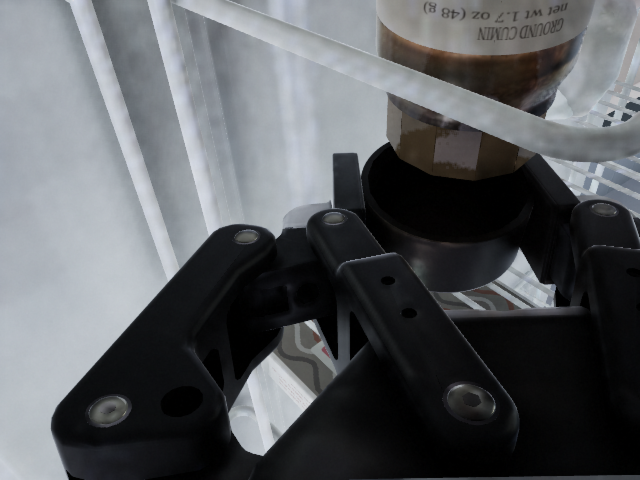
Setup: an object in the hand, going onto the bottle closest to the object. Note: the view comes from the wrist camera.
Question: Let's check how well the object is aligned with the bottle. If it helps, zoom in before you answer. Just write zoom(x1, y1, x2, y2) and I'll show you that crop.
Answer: zoom(280, 10, 640, 370)
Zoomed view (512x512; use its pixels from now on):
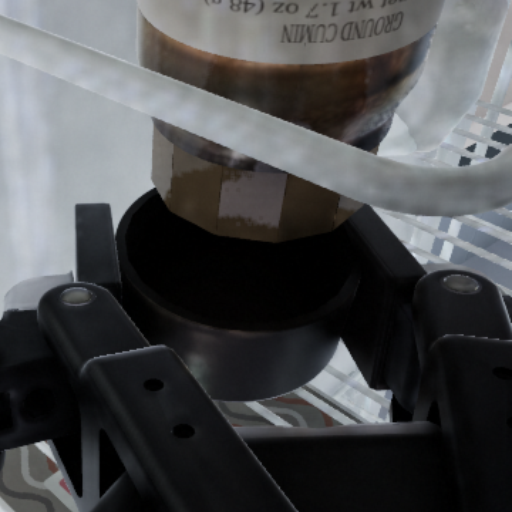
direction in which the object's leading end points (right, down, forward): [-0.02, -0.69, -0.72]
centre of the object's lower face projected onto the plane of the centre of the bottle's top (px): (240, 213)
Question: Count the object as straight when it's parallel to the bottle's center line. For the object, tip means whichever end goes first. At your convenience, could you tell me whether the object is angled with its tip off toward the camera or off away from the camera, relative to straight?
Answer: Toward
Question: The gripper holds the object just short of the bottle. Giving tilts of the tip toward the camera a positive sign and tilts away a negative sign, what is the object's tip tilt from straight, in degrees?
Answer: +2°
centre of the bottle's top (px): (257, 177)
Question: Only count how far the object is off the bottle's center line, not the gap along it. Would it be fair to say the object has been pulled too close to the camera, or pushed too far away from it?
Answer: pulled
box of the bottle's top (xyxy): [153, 123, 365, 241]
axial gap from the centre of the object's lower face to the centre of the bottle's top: 6.5 mm
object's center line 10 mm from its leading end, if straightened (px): (231, 285)
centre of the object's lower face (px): (236, 243)
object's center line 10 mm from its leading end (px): (229, 284)
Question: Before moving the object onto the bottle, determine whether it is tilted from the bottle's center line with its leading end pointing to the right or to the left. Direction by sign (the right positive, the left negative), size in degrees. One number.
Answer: 2
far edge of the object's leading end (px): (247, 172)
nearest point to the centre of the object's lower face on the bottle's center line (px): (253, 206)
